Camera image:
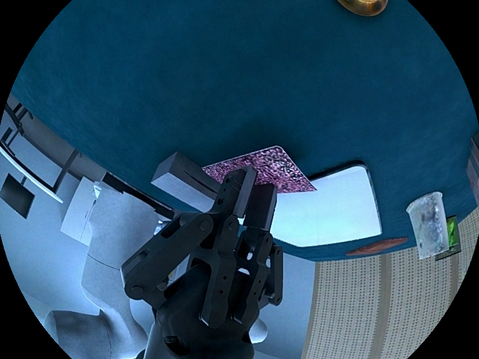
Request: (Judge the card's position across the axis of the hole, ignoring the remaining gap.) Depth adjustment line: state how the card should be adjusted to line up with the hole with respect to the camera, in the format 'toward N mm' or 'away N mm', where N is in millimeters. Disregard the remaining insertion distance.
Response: toward 8 mm
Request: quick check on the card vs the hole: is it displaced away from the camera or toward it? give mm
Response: away from the camera, 8 mm
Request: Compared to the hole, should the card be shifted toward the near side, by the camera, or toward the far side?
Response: Toward the near side, 8 mm.
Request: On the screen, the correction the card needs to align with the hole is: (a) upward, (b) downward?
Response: (a) upward
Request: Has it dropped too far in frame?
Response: Yes
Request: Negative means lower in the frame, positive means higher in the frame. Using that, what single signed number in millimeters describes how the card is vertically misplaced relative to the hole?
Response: -3 mm
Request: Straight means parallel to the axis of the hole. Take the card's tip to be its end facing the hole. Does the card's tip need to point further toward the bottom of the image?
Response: Yes
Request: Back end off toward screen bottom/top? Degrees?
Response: Toward screen bottom, 5.3°
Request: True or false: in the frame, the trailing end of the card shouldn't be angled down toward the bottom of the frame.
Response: True
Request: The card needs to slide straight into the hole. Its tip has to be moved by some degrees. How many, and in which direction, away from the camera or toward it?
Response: 11.4 degrees, toward the camera.
